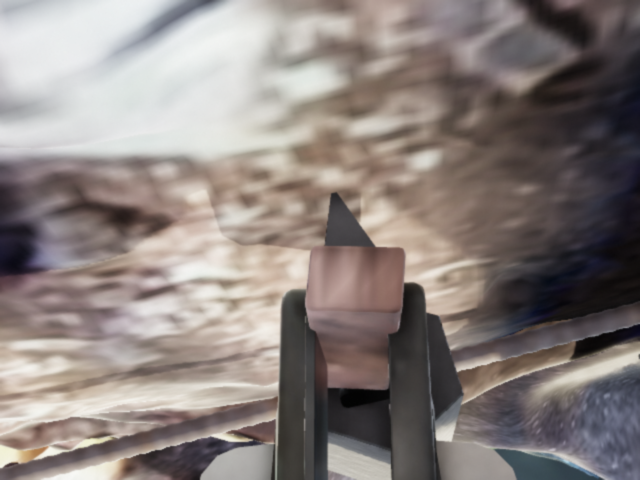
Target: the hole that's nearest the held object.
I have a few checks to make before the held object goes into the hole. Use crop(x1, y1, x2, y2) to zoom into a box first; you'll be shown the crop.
crop(230, 190, 500, 460)
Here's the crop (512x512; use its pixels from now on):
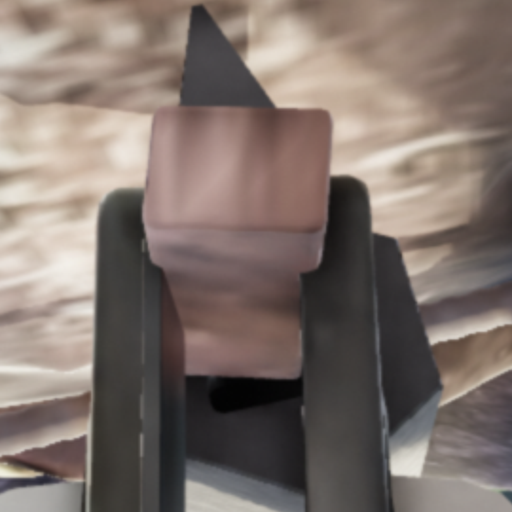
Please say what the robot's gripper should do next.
Tilt the held object's tail end 8° further from the camera, pivoting on its leading end. Roll it 15° anticlockwise, as seen from its tail end. Move the held object 5 mm to the right. Then push it straight in.
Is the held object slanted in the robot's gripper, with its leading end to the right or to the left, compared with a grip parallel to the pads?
Left
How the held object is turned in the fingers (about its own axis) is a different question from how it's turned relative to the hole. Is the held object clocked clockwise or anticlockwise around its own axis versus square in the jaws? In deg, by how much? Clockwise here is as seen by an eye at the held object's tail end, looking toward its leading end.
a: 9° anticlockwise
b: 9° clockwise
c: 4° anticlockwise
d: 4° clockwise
d
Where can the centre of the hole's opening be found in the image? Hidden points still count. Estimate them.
(281, 338)
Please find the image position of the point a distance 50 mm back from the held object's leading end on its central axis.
(230, 179)
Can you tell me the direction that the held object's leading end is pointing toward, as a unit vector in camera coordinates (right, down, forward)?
[0.06, 0.41, 0.91]
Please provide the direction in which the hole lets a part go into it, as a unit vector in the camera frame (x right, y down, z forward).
[0.08, 0.52, 0.85]
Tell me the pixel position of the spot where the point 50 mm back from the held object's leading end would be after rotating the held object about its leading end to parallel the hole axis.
(218, 106)
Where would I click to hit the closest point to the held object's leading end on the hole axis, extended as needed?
(281, 329)
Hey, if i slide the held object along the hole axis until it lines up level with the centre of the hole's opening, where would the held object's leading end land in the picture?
(239, 343)
